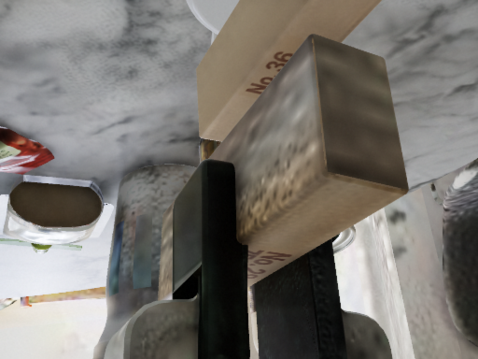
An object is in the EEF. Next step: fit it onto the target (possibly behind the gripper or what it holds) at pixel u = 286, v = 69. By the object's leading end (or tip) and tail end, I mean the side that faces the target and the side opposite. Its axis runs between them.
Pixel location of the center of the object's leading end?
(246, 153)
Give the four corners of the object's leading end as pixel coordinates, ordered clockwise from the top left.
(310, 29), (386, 56), (212, 221), (162, 213)
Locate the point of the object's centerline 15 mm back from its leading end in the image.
(248, 218)
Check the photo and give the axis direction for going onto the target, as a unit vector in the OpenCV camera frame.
[-0.07, -0.91, 0.42]
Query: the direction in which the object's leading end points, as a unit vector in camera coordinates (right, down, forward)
[-0.01, -0.89, 0.46]
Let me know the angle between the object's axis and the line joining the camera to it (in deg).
60
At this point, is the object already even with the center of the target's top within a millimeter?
No
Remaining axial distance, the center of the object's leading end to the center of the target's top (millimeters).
22 mm
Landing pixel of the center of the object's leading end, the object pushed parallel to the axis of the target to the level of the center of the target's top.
(239, 71)
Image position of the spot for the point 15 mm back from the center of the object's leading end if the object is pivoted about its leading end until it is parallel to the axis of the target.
(252, 219)
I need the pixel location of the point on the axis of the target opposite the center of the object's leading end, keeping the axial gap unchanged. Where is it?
(297, 151)
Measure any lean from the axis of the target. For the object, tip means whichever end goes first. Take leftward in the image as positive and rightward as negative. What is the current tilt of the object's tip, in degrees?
-3°
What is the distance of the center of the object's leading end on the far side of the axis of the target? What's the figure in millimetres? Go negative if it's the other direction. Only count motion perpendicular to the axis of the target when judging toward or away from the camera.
-1
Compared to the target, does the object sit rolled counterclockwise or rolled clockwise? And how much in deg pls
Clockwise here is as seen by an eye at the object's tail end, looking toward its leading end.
1° counterclockwise
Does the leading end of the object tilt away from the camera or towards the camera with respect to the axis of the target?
Away
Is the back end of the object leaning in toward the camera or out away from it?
toward
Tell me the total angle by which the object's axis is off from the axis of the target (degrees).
5
